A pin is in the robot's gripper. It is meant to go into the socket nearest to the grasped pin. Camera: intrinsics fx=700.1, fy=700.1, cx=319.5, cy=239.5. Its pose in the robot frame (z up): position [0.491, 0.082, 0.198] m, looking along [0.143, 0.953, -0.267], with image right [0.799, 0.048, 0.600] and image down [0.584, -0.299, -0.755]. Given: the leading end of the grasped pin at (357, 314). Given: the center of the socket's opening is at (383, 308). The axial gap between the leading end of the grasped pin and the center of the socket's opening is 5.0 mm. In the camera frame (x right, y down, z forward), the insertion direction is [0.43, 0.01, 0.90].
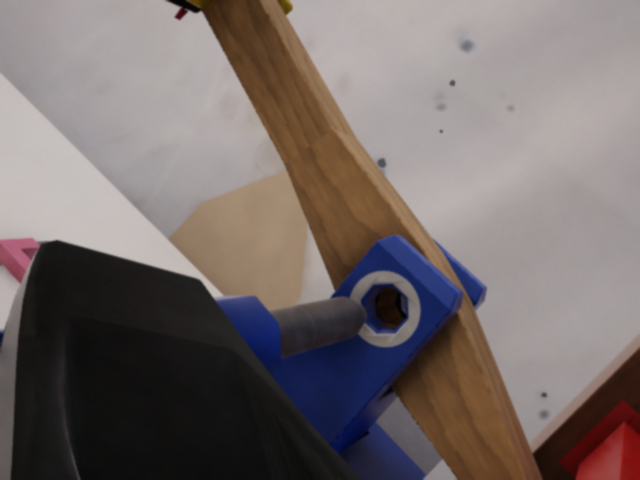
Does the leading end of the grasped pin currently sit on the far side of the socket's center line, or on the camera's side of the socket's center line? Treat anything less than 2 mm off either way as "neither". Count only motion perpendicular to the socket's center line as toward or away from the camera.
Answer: far side

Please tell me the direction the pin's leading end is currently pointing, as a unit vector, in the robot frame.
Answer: [0.54, 0.83, 0.13]

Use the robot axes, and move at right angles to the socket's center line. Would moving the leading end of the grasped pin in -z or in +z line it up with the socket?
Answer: +z

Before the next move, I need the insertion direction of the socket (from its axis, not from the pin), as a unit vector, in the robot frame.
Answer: [0.48, 0.88, 0.01]

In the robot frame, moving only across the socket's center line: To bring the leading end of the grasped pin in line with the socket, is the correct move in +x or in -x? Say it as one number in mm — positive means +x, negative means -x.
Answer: 2

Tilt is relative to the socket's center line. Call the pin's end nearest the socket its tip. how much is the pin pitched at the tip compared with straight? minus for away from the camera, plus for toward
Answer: +8°

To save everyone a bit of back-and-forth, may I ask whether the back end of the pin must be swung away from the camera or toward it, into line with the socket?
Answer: Toward
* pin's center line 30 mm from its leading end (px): (261, 337)
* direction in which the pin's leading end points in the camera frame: [0.54, -0.03, 0.84]
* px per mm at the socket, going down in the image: 5.1
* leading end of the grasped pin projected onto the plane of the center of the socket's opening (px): (366, 312)
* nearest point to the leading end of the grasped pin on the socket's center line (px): (374, 310)
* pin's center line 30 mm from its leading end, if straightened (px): (282, 332)
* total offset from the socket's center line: 4 mm
